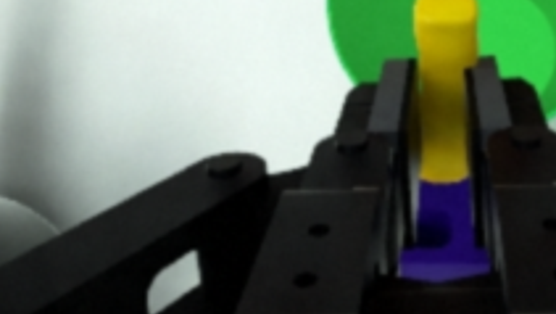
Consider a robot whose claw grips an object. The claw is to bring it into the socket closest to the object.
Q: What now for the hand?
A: Move the object 4.1 mm left and 1.8 mm closer to the camera. Then push it straight in.
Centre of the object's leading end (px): (443, 168)
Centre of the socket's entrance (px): (425, 228)
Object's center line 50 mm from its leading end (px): (445, 9)
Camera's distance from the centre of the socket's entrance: 20.2 cm
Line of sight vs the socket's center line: 30.4°
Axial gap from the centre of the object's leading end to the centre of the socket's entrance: 23.5 mm
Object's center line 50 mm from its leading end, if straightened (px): (447, 13)
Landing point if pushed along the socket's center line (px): (441, 222)
